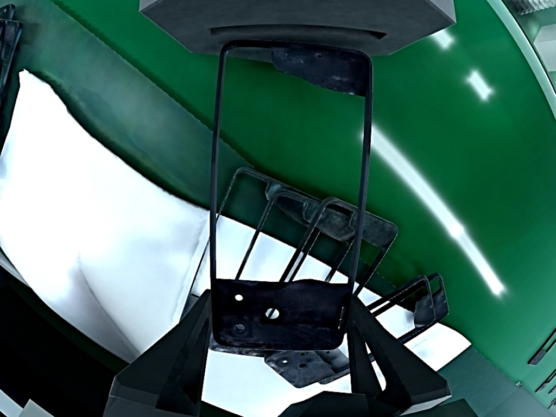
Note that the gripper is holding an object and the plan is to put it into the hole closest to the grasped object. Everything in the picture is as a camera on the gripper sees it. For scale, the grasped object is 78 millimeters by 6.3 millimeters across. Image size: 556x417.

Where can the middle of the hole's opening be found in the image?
(298, 28)
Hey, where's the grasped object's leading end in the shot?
(298, 44)
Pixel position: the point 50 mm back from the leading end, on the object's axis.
(293, 137)
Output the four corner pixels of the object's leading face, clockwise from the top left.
(227, 38), (367, 51), (363, 55), (229, 43)
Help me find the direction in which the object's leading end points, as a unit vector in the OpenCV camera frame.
[0.06, -0.98, -0.17]
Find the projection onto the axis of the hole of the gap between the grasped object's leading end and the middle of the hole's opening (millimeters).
3.1 mm
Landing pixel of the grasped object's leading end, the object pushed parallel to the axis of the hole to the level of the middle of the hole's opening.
(298, 38)
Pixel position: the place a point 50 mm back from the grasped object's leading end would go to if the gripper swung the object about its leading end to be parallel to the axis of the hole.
(299, 138)
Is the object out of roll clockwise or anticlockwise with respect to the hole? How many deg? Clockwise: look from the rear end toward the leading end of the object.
0 deg
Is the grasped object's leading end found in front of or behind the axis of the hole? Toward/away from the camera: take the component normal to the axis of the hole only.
Behind
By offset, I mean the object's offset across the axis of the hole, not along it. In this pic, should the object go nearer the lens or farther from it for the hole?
Nearer
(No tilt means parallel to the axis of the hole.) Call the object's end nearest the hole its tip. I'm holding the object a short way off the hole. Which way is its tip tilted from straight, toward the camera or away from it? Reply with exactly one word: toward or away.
away
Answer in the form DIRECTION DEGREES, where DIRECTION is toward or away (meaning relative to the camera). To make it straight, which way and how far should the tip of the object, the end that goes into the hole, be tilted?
toward 9
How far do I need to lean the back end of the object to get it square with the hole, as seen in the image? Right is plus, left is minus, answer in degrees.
4°
